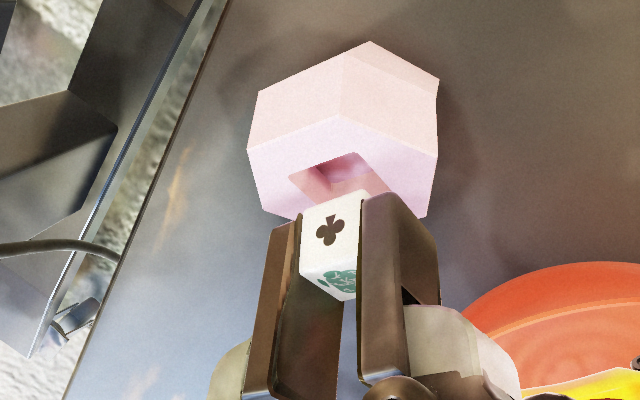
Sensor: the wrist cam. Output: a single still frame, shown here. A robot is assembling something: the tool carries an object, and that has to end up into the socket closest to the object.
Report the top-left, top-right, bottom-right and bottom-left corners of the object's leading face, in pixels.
(300, 207), (363, 185), (402, 223), (341, 241)
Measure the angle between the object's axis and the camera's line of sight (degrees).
57°
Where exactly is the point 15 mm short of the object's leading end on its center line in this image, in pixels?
(350, 277)
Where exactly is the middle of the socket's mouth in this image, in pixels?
(341, 186)
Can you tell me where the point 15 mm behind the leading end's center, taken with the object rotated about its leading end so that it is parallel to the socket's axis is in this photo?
(348, 277)
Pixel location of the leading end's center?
(352, 215)
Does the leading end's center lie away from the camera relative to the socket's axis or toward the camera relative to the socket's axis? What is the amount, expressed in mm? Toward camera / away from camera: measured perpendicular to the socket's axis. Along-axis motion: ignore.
away, 1.8 mm
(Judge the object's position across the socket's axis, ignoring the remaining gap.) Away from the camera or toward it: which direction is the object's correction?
Toward the camera.
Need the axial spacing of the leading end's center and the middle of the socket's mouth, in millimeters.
6.2 mm
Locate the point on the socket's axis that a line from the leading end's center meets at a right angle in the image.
(339, 209)
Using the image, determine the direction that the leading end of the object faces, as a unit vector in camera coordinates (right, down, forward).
[0.06, -0.82, 0.56]
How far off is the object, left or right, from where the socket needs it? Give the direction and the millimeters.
2.7 mm right
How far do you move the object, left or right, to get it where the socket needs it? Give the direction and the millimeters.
2.7 mm left
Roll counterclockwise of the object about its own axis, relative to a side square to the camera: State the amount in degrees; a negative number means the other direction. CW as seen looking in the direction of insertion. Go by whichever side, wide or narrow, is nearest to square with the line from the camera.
33
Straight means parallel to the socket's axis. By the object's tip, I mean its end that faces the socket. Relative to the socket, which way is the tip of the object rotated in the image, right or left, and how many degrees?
Left, 2 degrees
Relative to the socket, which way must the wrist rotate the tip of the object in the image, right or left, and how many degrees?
Right, 2 degrees
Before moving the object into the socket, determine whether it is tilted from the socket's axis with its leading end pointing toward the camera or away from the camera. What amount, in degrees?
away, 1°
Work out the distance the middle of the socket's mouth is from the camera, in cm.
11.9 cm
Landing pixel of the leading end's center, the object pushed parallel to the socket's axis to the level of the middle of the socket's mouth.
(353, 192)
